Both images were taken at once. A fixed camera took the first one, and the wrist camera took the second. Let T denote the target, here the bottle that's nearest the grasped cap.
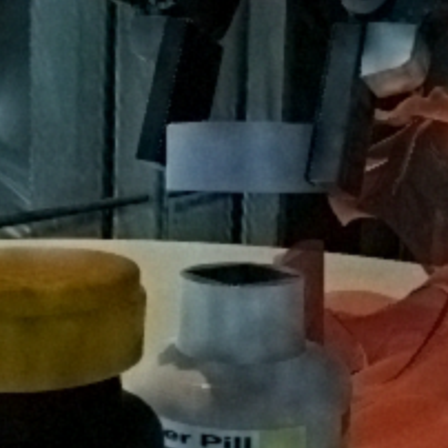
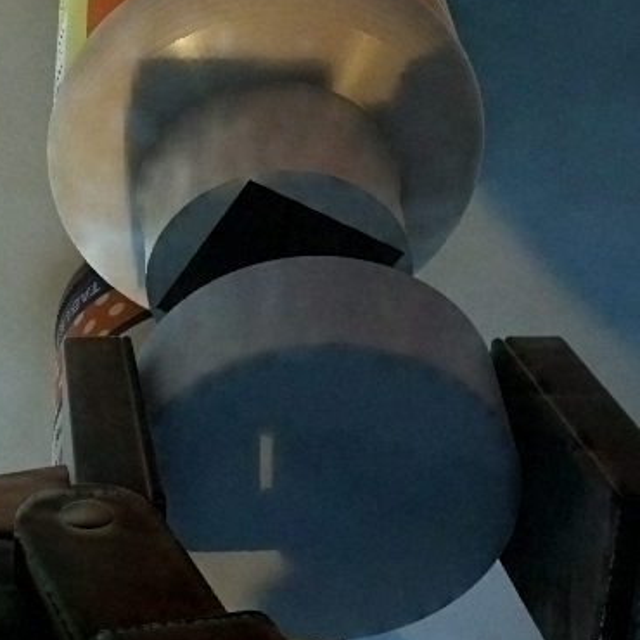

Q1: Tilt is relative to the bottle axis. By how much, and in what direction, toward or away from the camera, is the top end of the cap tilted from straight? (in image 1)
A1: 4.3° away from the camera
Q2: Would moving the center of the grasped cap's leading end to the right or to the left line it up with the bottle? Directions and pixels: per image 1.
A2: left
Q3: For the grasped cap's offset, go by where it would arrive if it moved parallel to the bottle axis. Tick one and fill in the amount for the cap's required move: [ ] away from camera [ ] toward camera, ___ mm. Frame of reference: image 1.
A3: Away from camera, 2.1 mm
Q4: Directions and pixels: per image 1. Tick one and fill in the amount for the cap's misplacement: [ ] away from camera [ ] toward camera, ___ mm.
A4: Toward camera, 2.1 mm
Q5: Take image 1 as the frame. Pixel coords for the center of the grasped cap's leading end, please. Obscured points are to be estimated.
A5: (247, 190)
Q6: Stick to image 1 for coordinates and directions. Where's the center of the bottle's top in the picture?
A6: (241, 273)
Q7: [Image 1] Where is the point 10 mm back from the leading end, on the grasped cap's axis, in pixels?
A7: (247, 148)
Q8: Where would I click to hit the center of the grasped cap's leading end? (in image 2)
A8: (308, 410)
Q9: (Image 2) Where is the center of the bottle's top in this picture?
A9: (277, 281)
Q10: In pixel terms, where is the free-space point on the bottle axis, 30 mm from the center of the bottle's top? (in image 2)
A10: (299, 456)
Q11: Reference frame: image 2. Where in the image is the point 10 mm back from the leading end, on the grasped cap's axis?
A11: (314, 469)
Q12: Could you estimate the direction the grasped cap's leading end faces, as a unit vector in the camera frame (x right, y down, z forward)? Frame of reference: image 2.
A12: [0.10, -0.58, 0.81]
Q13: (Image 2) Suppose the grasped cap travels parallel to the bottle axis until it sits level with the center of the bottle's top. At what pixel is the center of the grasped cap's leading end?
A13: (292, 291)
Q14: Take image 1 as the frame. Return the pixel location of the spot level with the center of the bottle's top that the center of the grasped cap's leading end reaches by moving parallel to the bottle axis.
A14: (245, 275)
